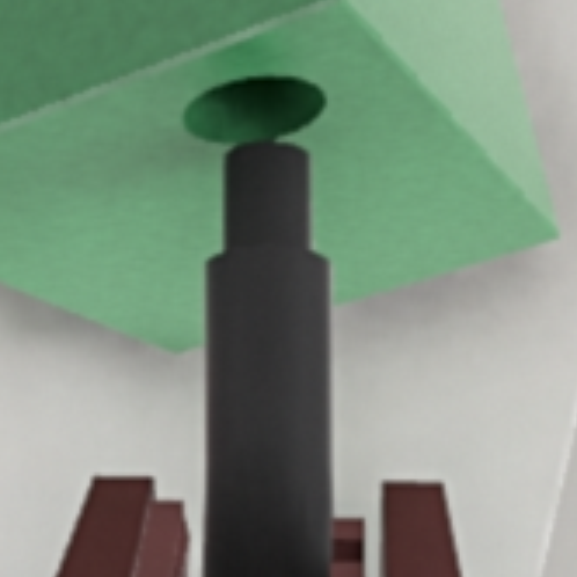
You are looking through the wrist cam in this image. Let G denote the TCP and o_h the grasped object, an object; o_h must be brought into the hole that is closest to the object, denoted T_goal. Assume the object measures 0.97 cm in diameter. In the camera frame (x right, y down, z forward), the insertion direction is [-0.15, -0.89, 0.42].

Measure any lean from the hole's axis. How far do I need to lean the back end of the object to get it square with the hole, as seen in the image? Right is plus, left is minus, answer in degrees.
8°
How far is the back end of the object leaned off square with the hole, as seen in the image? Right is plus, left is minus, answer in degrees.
-8°
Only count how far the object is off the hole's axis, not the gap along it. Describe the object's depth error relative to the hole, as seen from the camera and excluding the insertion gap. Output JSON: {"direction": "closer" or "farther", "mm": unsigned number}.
{"direction": "farther", "mm": 2}
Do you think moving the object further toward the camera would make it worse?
No
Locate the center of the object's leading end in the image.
(267, 158)
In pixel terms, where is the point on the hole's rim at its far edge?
(260, 142)
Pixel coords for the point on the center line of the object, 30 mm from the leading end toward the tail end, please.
(269, 554)
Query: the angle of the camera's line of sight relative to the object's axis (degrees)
66°
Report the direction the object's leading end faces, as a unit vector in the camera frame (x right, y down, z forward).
[-0.01, -0.91, 0.41]
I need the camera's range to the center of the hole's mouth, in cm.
10.5 cm
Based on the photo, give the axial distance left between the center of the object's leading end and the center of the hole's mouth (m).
0.003 m
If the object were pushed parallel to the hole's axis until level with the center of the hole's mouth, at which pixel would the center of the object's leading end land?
(261, 123)
